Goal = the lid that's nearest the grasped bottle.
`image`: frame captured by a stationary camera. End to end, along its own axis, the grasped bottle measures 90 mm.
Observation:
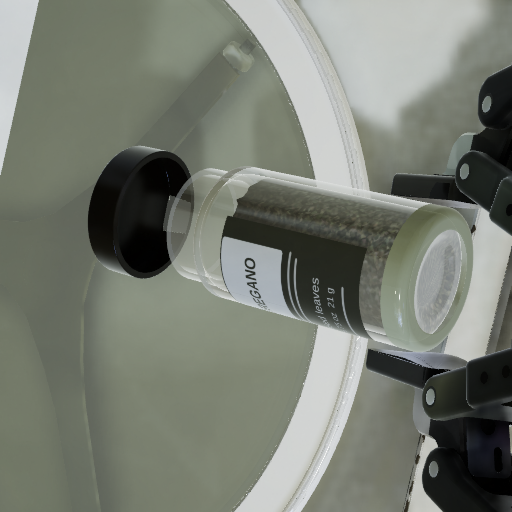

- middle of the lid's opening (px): (155, 215)
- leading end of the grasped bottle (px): (203, 224)
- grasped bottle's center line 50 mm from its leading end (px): (328, 254)
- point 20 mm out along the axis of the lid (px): (202, 227)
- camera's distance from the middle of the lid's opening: 45.3 cm
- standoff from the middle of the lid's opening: 22.1 mm
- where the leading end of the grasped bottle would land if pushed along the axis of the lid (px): (151, 211)
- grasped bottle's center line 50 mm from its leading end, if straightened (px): (332, 256)
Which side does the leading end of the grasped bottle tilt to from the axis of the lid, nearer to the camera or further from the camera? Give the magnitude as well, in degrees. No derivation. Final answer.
further, 2.6°
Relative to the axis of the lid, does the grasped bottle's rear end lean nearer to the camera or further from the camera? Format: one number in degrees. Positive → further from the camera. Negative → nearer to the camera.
-2.6
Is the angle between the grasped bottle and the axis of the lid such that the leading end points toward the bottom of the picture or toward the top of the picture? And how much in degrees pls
down, 0.3°
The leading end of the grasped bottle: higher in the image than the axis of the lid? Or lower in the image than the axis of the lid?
higher
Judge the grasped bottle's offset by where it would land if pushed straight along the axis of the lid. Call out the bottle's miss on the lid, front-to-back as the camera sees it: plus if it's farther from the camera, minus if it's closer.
-2.9 mm
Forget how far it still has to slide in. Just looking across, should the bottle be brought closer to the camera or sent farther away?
farther away
